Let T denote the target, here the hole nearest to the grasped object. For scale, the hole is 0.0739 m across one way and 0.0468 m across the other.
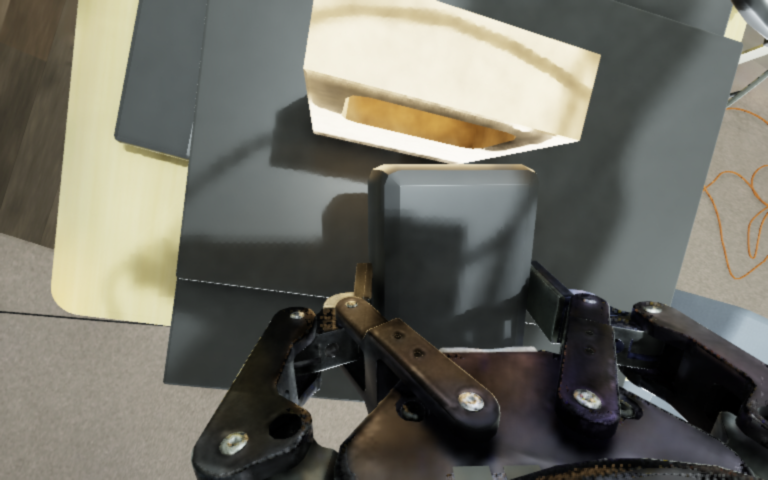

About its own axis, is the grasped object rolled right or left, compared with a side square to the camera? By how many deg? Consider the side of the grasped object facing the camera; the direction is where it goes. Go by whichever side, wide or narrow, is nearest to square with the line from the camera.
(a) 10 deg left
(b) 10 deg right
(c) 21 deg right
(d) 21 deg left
c
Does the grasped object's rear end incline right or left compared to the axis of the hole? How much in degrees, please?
right, 10 deg
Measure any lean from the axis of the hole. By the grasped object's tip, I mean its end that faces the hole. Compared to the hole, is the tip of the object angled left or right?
Left.
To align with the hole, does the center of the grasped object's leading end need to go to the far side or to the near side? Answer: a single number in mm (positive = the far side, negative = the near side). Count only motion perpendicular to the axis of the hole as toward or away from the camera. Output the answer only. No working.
-2
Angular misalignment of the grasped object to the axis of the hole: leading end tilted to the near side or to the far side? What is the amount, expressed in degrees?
near side, 8 deg
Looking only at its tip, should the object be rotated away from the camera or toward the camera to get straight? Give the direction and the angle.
Away from the camera, 8°
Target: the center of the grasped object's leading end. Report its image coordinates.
[448, 164]
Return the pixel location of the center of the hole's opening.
[423, 127]
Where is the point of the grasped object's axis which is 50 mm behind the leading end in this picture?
[444, 267]
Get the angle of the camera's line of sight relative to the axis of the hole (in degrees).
77 deg
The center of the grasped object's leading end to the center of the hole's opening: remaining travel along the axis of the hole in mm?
14 mm
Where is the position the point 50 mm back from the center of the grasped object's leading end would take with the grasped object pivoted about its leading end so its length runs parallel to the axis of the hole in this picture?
[426, 268]
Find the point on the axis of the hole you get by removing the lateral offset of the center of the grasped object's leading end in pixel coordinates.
[417, 158]
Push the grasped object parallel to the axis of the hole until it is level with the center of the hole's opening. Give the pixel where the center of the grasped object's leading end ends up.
[454, 133]
